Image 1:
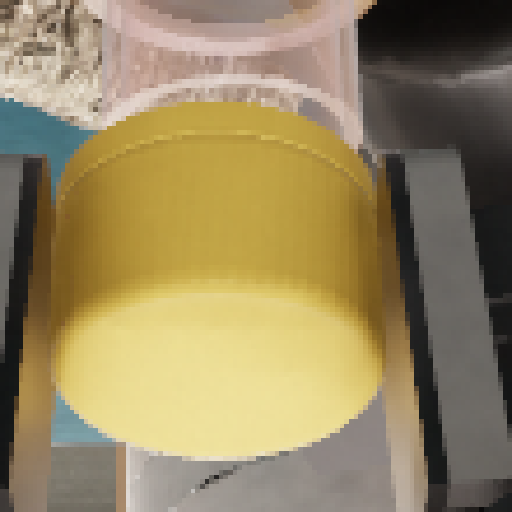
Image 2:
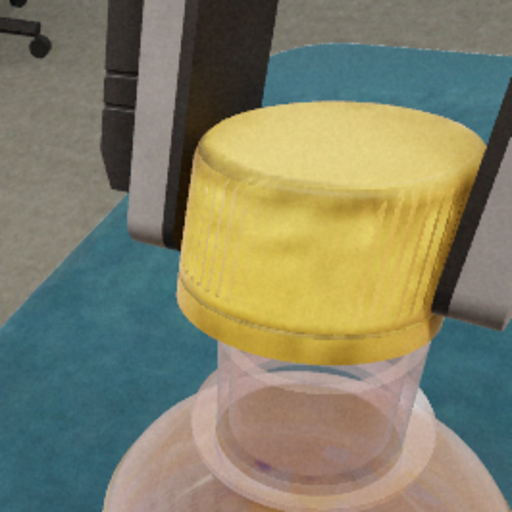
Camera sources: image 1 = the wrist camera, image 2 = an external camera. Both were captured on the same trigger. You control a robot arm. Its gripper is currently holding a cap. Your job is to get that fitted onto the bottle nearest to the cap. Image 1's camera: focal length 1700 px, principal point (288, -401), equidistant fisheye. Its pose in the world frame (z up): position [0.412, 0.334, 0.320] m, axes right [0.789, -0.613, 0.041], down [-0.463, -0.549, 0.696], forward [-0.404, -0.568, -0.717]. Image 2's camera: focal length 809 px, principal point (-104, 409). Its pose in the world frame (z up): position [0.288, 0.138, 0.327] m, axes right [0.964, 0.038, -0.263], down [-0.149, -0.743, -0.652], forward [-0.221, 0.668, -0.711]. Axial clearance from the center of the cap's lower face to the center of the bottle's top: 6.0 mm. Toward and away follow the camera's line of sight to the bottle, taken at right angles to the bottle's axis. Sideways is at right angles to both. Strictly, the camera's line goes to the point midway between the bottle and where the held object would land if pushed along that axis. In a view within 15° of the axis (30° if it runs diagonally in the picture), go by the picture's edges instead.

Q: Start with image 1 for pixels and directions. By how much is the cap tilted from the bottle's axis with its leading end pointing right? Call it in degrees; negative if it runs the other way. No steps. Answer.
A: 1
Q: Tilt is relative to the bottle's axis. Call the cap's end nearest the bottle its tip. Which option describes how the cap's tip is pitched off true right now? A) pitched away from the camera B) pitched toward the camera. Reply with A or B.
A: A
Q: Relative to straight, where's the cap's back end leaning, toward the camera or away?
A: It's leaning toward the camera.
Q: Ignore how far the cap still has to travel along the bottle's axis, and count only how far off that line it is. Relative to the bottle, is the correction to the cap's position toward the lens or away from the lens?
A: Toward the lens
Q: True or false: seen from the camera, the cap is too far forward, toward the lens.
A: False
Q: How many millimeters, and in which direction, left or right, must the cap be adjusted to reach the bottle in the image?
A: 1.6 mm, right
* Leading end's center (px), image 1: (216, 207)
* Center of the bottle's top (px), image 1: (231, 140)
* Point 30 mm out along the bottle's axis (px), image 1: (240, 435)
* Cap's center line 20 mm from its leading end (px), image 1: (217, 378)
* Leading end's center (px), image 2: (303, 298)
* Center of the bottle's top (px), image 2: (320, 323)
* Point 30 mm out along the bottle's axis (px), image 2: (351, 116)
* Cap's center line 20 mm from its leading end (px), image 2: (336, 141)
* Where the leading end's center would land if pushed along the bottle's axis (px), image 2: (298, 332)
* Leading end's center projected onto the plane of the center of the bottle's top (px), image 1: (215, 153)
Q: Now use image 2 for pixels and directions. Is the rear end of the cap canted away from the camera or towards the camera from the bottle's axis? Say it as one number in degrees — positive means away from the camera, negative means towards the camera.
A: 13
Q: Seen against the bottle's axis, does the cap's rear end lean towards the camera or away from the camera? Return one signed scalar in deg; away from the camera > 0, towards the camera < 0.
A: 13
